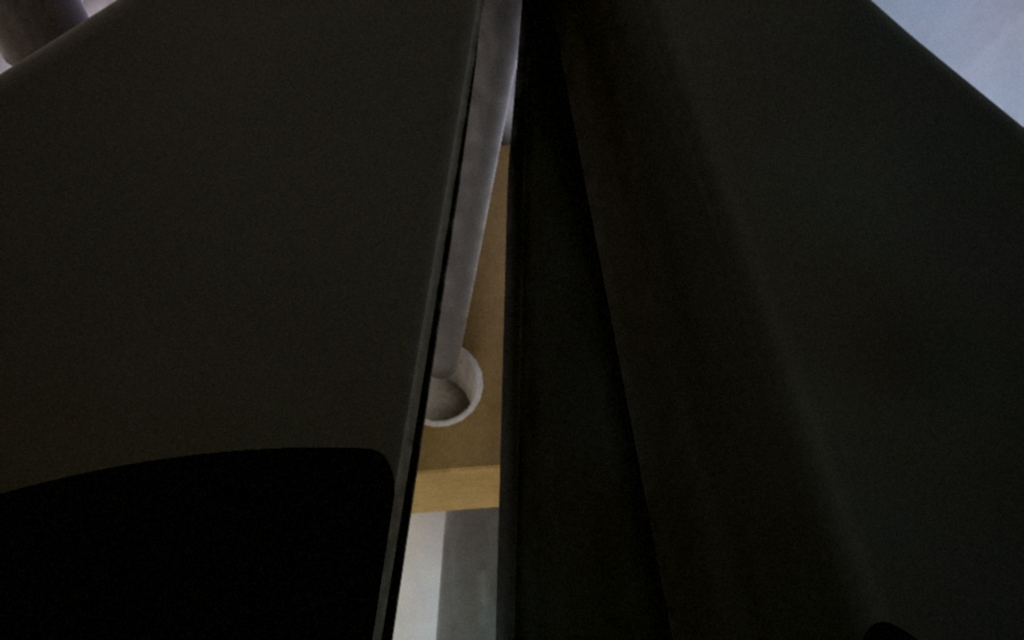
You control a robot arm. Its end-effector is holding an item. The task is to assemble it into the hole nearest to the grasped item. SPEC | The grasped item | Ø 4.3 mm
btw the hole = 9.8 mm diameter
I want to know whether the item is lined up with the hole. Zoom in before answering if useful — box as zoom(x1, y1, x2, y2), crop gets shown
zoom(370, 240, 590, 460)
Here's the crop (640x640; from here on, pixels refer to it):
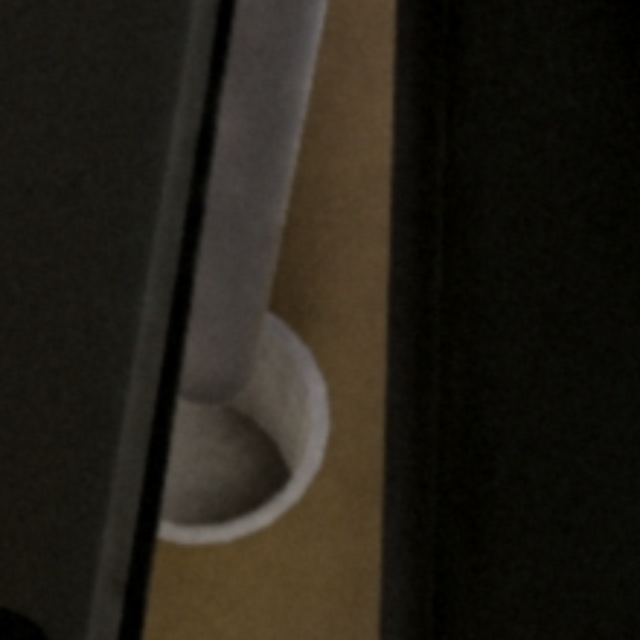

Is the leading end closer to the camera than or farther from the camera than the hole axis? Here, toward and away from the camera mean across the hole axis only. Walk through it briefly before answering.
Leading end at (205, 356), hole at (195, 415)
Gap along the axis ≈ 0.9 mm
Pushed straight in, it lands at (204, 363)
Its miss has a component of 51.8 px farther from the camera
Scale that way ≈ 22.23 px/mm
Offset = 51.8 / 22.23 = 2.3 mm
Final answer: farther

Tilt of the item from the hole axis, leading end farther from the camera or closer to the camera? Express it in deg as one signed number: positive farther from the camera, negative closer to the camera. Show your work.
If it were straight, the item would be seen about 20° from end-on
It's seen about 22° from end-on
Its rear end leans 22 - 20 = 2° farther from the camera, so its leading end points closer to the camera
Final answer: -2

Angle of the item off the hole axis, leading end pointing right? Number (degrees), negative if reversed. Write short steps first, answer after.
Leading end at (205, 356)
20 mm back along its center line: (235, 157)
If it were straight, that would be at (225, 167)
The difference has a component of 9.3 px right
At about 27.34 px/mm, that's 9.3 / 27.34 = 0.3 mm
Its rear end leans asin(0.3 / 20) = 1° that way, so its leading end points left
Final answer: -1
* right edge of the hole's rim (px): (311, 426)
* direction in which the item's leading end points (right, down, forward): [-0.11, 0.40, 0.91]
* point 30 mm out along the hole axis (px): (225, 122)
